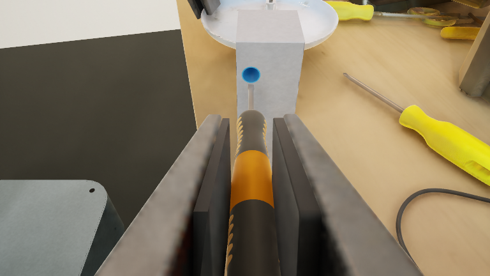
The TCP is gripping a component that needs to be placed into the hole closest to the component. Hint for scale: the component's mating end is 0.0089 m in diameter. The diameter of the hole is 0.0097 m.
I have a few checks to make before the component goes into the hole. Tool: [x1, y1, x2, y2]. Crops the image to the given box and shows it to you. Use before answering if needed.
[190, 40, 290, 140]
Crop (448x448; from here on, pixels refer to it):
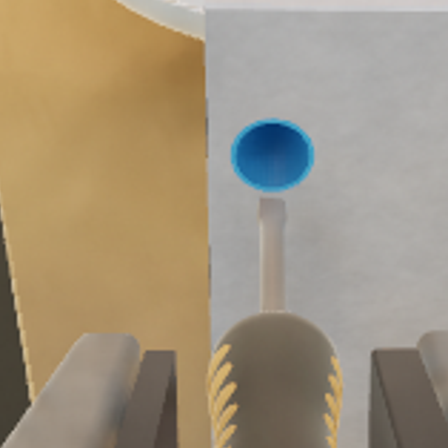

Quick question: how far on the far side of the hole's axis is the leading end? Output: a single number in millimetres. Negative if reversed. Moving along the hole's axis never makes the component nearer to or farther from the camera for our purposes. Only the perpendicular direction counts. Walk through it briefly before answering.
Leading end at (272, 200), hole at (272, 156)
Gap along the axis ≈ 13.1 mm
Pushed straight in, it lands at (272, 143)
Its miss has a component of 13.1 px to the near side
Scale that way ≈ 6.67 px/mm
Offset = 13.1 / 6.67 = 2.0 mm
So: -2.0

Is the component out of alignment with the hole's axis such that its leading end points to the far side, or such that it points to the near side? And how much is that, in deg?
far side, 11°

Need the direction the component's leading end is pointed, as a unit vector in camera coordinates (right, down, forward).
[0.01, -0.53, 0.85]

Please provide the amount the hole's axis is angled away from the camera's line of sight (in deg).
32°
